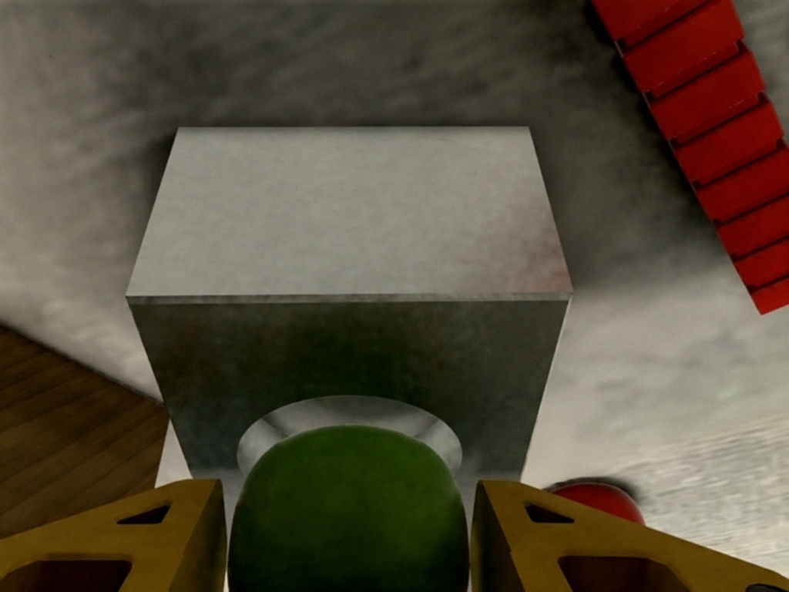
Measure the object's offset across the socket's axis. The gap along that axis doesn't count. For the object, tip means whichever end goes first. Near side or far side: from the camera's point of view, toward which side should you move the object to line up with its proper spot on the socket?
Far side
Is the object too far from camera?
No
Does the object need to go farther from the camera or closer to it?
Farther from the camera, by 5.4 mm.
